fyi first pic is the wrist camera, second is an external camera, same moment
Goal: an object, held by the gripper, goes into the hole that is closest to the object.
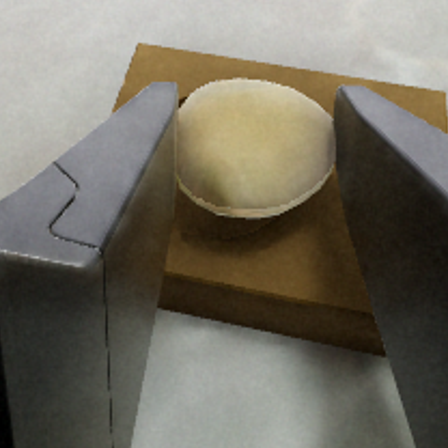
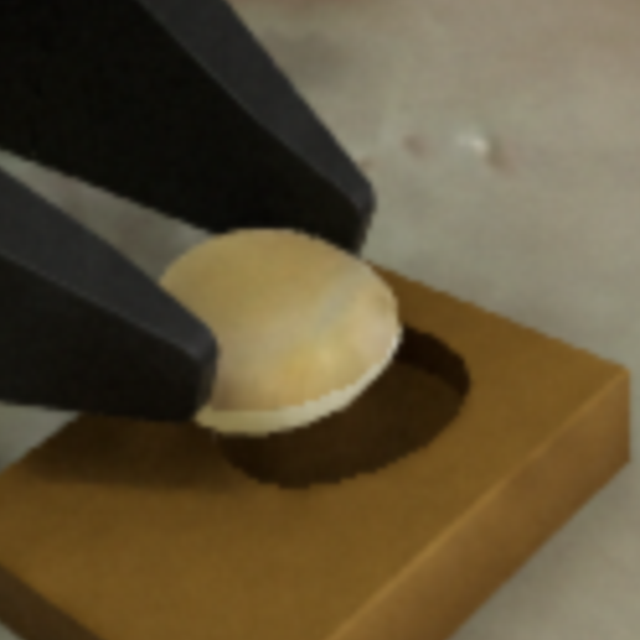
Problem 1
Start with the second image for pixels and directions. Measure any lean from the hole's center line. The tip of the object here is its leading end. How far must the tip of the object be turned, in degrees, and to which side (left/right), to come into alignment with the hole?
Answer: 6.4 degrees, right

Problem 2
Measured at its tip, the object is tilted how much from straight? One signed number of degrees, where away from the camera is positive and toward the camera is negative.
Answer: +4.9°

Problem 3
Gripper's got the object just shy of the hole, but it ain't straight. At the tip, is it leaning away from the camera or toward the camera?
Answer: Away

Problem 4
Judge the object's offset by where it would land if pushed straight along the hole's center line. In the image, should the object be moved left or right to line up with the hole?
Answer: Right
